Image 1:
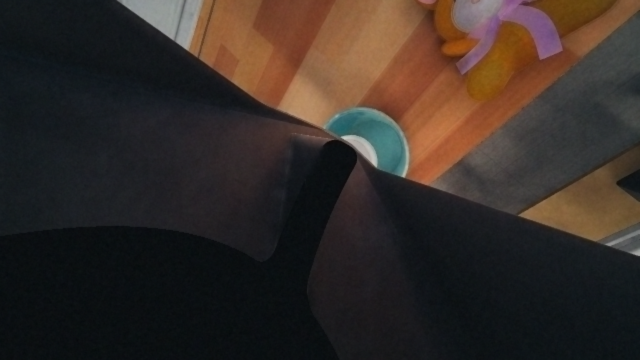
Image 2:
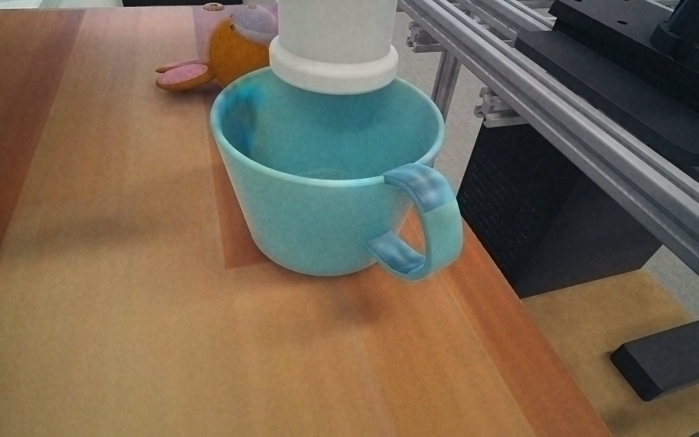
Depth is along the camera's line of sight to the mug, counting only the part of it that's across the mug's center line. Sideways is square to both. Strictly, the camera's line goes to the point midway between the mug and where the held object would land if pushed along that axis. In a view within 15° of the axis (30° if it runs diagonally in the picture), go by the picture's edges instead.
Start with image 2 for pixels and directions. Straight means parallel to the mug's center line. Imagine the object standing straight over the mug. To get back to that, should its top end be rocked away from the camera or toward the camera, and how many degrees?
Toward the camera, 2.7 degrees.
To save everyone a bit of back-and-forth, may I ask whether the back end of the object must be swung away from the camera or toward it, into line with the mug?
Toward
